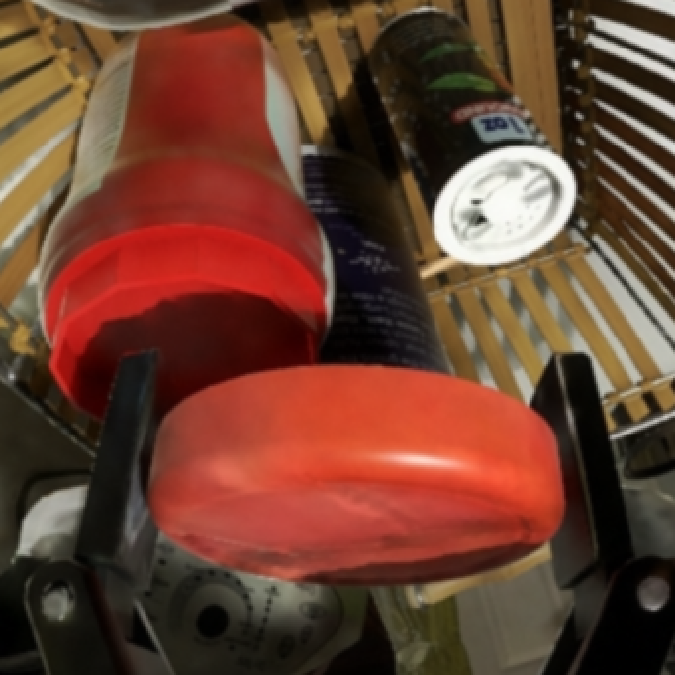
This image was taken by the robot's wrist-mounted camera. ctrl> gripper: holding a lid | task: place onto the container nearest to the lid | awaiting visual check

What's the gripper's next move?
Tilt the lid's tail end 11° to the right and 5° toward the viewer, pivoting on its leading end. Move the lid 30 mm to the left and 16 mm away from the viewer. Then slide it straight on.
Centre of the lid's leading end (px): (356, 467)
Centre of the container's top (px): (186, 373)
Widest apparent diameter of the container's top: 269 px
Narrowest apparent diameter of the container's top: 167 px
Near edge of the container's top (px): (165, 275)
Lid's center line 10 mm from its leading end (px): (355, 524)
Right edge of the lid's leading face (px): (546, 472)
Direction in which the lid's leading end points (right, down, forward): [0.01, -0.79, 0.61]
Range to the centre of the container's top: 13.9 cm
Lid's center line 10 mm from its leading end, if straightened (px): (368, 522)
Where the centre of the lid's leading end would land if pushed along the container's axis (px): (326, 311)
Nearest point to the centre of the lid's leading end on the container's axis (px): (191, 523)
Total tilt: 12°
